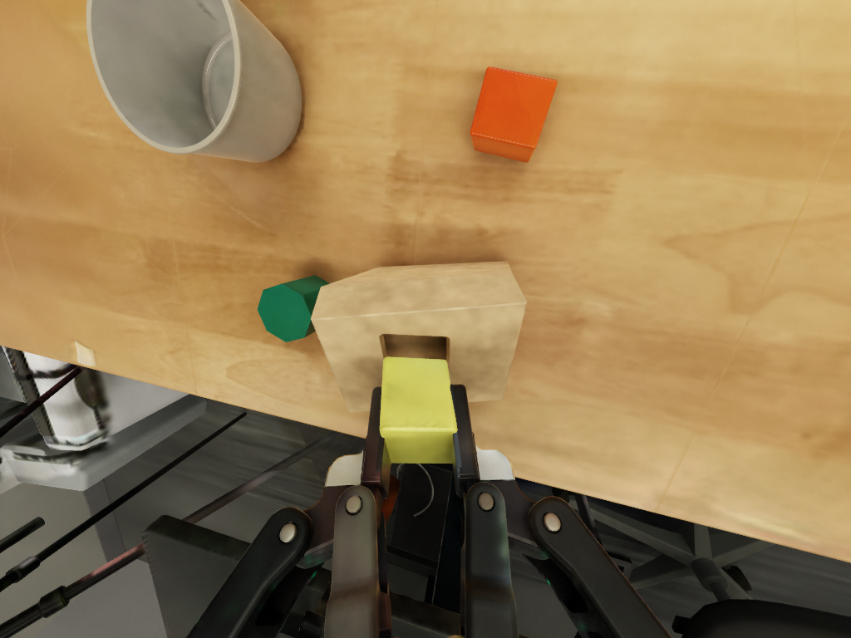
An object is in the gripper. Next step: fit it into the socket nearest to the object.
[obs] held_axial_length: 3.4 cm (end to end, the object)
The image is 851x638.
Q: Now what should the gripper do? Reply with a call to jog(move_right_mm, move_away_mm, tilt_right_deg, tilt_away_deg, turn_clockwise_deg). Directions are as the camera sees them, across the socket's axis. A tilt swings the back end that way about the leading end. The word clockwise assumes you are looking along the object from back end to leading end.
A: jog(0.4, -3.4, 1, 1, 0)
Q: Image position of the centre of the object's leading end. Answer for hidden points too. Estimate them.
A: [417, 377]
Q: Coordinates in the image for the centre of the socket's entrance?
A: [416, 358]
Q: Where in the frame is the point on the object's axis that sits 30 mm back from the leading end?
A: [420, 438]
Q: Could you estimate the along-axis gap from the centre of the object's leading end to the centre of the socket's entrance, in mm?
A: 8.6 mm
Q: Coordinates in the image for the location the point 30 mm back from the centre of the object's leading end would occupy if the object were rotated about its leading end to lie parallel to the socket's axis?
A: [421, 439]
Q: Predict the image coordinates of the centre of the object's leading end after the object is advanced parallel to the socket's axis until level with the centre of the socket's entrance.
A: [416, 362]
